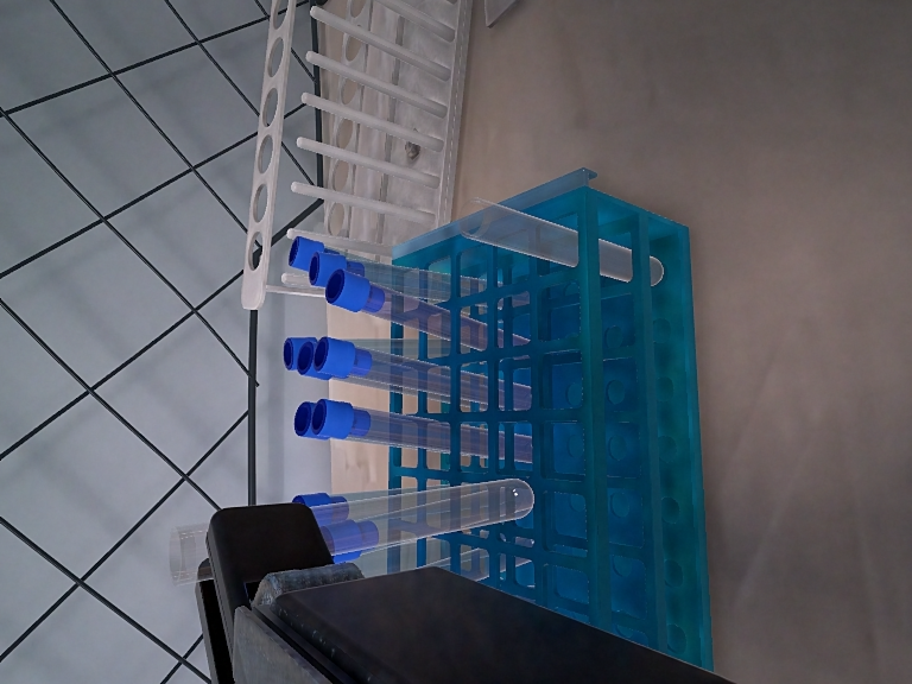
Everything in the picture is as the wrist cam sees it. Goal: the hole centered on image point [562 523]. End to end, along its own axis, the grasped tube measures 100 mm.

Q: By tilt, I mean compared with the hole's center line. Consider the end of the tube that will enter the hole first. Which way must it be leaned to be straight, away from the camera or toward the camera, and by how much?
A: Away from the camera, 3°
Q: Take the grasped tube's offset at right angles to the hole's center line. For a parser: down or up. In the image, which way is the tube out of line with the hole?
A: up
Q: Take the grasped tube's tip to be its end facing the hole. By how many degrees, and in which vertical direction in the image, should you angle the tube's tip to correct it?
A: 2° down
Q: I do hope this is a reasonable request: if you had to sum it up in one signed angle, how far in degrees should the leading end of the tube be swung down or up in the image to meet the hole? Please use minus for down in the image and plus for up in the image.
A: -2°
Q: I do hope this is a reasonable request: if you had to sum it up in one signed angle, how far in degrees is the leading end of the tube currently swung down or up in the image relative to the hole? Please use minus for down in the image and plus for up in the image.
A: +2°
